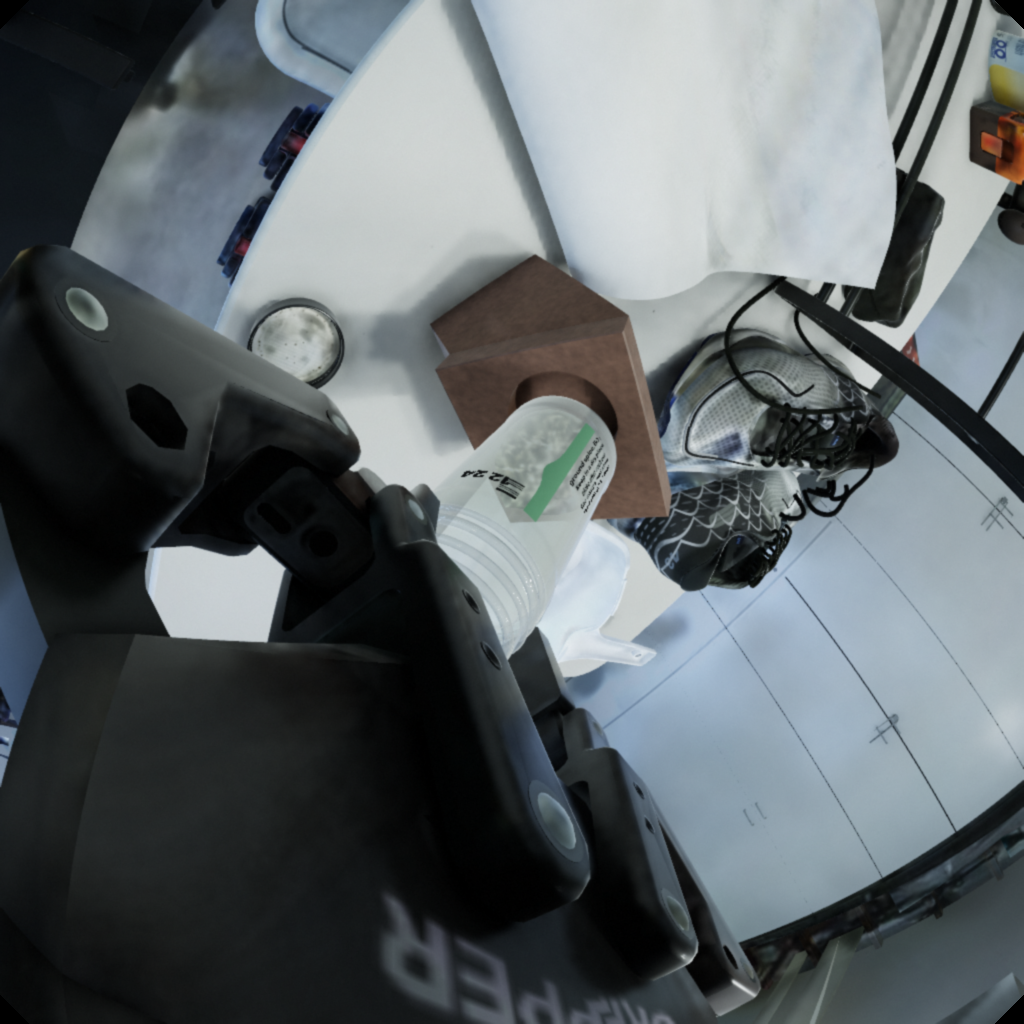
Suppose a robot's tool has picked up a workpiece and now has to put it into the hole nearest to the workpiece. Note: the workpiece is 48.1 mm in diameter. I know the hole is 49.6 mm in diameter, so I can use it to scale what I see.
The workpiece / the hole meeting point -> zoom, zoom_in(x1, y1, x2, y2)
zoom_in(430, 310, 850, 730)
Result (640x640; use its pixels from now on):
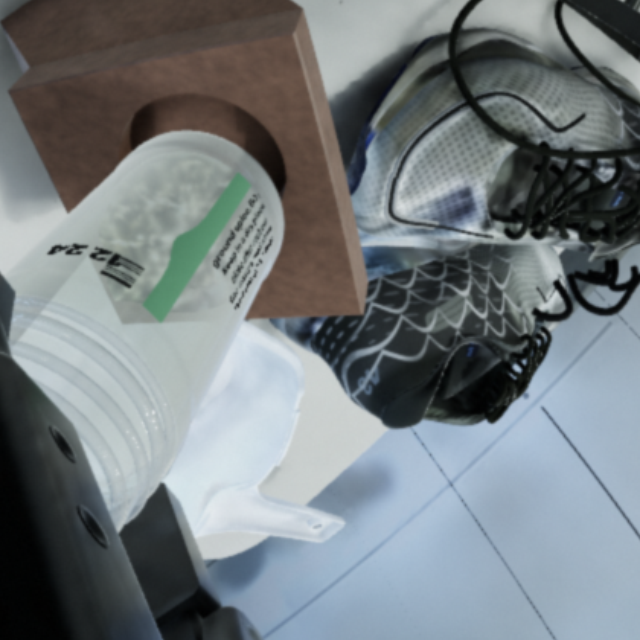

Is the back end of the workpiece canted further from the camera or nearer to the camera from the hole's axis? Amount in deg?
9 degrees nearer

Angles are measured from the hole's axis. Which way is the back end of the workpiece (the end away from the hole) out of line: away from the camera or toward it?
Toward it

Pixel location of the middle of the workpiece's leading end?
(198, 213)

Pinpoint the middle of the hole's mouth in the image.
(200, 169)

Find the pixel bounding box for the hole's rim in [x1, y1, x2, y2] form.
[119, 93, 286, 237]

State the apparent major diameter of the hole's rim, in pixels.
173

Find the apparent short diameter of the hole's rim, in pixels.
137

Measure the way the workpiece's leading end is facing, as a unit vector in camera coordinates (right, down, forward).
[0.39, -0.52, 0.76]

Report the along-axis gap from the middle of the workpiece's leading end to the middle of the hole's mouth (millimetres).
18

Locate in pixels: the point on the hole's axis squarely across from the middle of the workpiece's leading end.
(183, 206)

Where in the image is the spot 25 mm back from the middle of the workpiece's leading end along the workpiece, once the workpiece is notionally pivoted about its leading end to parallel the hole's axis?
(172, 273)

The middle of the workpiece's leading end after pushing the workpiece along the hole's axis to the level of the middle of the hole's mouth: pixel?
(214, 176)
